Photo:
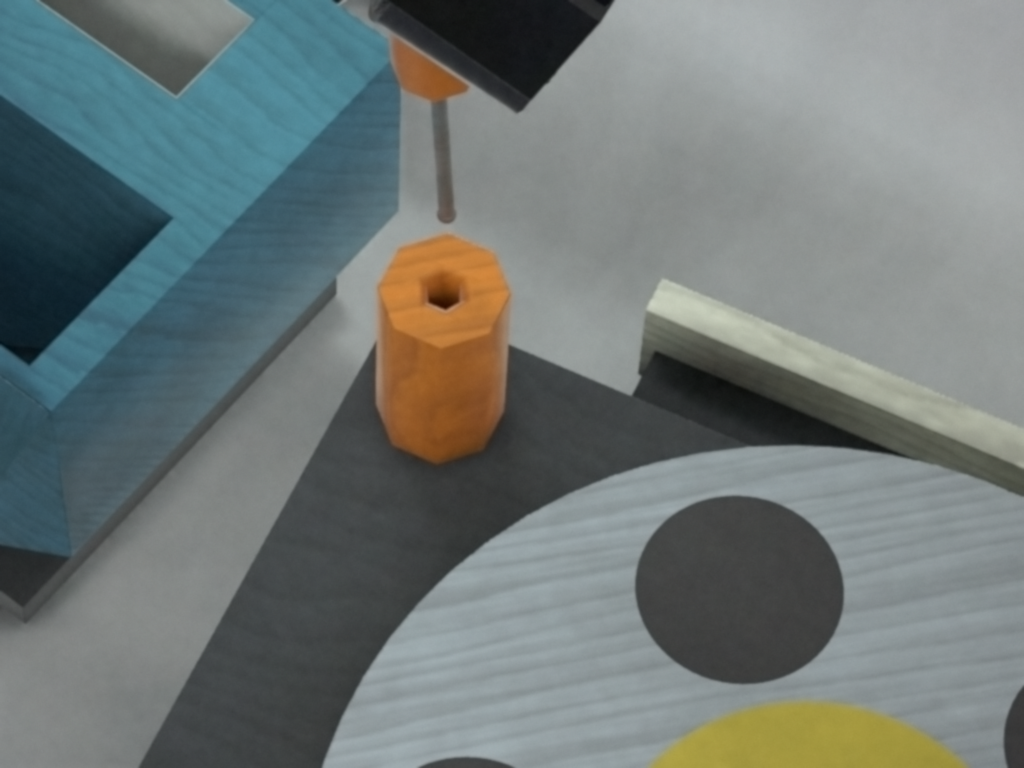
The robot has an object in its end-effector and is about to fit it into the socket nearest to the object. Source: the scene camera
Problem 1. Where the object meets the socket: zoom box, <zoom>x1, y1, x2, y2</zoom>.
<zoom>280, 60, 570, 350</zoom>
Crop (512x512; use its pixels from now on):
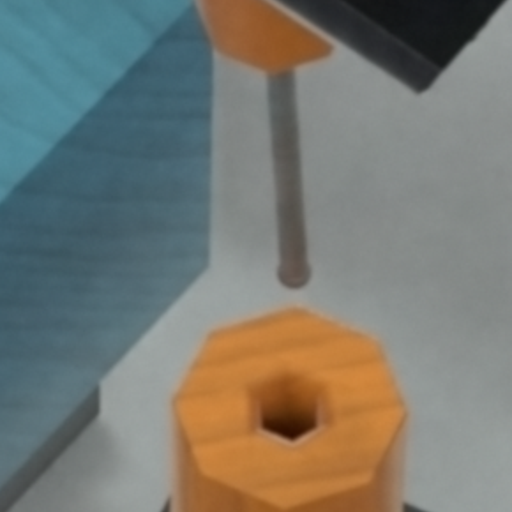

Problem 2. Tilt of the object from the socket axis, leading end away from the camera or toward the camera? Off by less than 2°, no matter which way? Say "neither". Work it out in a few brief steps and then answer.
Leading end at [294, 281]
30 mm back along its center line: [284, 117]
If it were straight, that would be at [300, 121]
The difference has a component of 3.7 px away from the camera
At about 8.83 px/mm, that's 3.7 / 8.83 = 0.4 mm
Its top leans asin(0.4 / 30) = 1° that way, so its leading end points toward the camera
Final answer: neither

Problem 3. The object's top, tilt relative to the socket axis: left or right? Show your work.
Leading end at [294, 281]
30 mm back along its center line: [284, 117]
If it were straight, that would be at [300, 121]
The difference has a component of 16.9 px left
At about 10.4 px/mm, that's 16.9 / 10.4 = 1.6 mm
Its top leans asin(1.6 / 30) = 3° that way, so its leading end points right
Final answer: Left

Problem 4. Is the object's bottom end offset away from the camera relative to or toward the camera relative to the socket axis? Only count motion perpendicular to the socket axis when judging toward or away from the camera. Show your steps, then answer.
Leading end at [294, 281], socket at [289, 405]
Gap along the axis ≈ 8.4 mm
Pushed straight in, it lands at [293, 324]
Its miss has a component of 81.1 px away from the camera
Scale that way ≈ 8.61 px/mm
Offset = 81.1 / 8.61 = 9.4 mm
Final answer: Away

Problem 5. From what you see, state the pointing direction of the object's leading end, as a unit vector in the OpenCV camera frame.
[0.02, 0.49, 0.87]
